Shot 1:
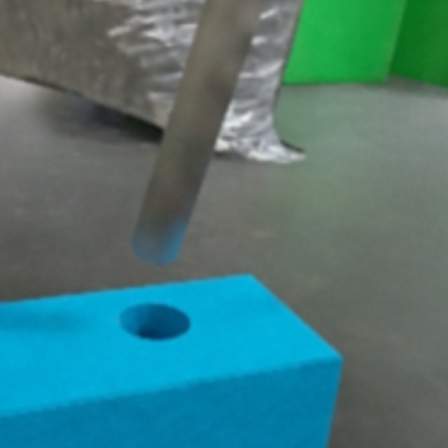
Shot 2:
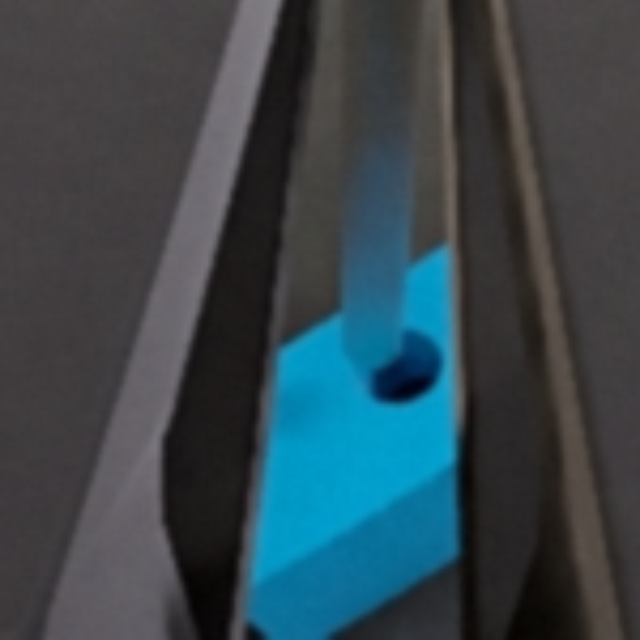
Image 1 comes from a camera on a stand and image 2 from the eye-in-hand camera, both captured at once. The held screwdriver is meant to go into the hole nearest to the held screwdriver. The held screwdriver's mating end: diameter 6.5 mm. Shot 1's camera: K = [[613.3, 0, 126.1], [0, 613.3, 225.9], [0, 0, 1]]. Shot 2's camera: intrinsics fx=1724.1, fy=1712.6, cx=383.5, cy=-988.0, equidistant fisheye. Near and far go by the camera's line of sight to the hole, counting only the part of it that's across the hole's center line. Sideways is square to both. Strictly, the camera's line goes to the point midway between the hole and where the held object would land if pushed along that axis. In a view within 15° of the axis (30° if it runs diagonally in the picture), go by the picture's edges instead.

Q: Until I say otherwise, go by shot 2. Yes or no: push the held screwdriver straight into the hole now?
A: No. Swing the held screwdriver's back end 12° left and 7° away from the camera, pivoting on its leading end. Move the held screwdriver 2.0 mm away from the camera. Then push it straight in.
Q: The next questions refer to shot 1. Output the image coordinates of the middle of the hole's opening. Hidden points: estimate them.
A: [154, 320]
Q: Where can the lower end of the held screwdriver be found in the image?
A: [152, 253]
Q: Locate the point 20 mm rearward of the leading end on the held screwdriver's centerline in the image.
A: [197, 114]
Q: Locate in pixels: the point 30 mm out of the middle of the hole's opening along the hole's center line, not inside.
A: [165, 116]
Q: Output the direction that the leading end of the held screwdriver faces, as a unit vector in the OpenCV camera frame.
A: [-0.26, 0.86, 0.43]
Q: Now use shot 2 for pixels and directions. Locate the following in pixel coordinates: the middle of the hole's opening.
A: [397, 365]
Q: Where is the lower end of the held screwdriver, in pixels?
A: [371, 346]
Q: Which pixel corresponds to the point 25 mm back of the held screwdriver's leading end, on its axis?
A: [374, 255]
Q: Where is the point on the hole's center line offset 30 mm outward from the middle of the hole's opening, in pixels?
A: [333, 261]
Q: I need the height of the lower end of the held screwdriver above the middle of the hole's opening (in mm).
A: 11.7
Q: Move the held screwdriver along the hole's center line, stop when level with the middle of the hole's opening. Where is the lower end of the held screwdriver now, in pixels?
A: [395, 383]
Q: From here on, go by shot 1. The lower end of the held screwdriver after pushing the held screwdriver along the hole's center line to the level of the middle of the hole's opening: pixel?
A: [148, 328]
